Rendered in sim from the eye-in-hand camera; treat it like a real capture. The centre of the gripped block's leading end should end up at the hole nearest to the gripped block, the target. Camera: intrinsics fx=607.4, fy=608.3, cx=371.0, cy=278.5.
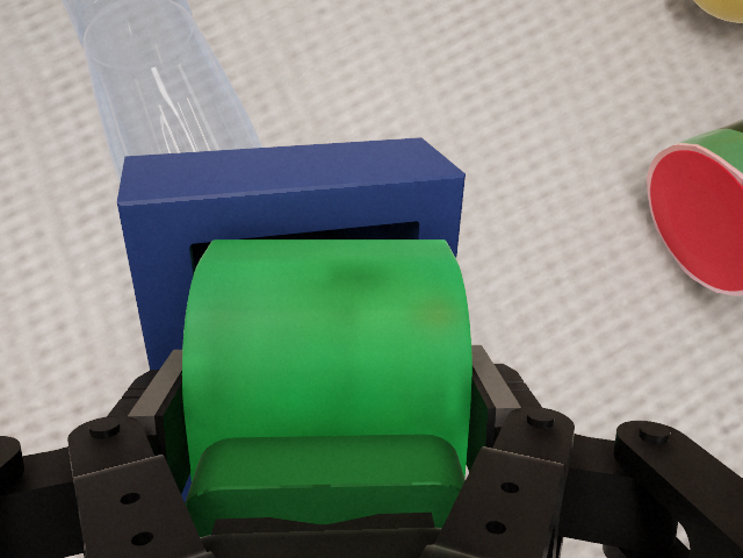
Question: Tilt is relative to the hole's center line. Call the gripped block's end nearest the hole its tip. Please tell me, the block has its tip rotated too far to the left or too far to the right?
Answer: Too far to the right.

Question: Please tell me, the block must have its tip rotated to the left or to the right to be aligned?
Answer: To the left.

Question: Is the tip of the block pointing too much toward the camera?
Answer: No

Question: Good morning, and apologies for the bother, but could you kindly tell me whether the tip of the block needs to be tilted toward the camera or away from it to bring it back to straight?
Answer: Toward

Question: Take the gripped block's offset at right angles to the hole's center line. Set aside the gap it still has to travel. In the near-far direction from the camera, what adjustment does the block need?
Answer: Move it farther from the camera.

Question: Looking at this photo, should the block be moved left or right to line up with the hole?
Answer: It should be moved left.

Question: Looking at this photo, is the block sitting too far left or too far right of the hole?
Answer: It's sitting too far right.

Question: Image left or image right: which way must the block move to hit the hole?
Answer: Image left
